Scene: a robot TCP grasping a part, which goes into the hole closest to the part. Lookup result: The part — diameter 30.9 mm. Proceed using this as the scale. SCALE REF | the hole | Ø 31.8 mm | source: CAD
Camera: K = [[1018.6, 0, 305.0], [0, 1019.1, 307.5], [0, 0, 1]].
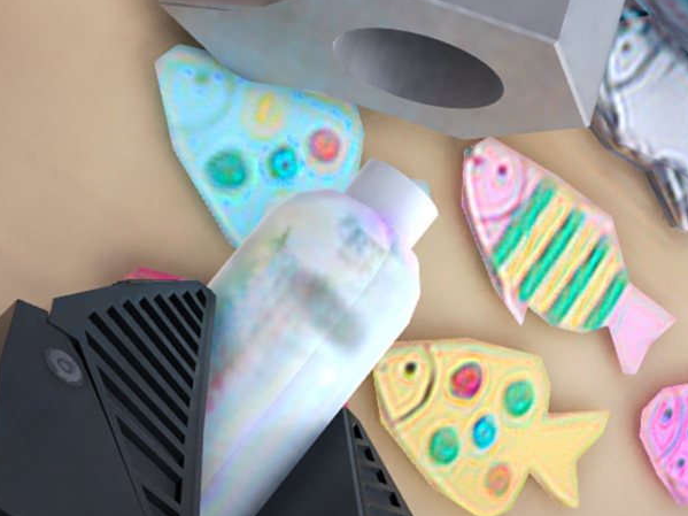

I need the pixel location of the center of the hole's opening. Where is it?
x=417, y=70

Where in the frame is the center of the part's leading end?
x=402, y=188

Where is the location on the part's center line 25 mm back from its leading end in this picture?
x=313, y=298

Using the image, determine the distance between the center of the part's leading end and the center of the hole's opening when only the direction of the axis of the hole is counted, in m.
0.022

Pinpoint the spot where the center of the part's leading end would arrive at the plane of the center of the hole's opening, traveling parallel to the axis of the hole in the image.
x=438, y=70

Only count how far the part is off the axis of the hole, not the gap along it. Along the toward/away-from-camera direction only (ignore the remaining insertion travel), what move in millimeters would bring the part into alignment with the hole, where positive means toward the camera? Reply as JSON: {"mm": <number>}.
{"mm": -3}

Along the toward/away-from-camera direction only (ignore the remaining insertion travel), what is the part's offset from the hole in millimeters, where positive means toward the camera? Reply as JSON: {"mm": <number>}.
{"mm": 3}

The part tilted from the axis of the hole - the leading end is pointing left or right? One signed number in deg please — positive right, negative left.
22

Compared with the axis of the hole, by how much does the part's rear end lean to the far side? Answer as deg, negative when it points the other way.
0

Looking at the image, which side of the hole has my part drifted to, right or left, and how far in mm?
Right, 4 mm

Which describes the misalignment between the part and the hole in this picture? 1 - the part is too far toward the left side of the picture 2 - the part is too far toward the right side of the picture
2
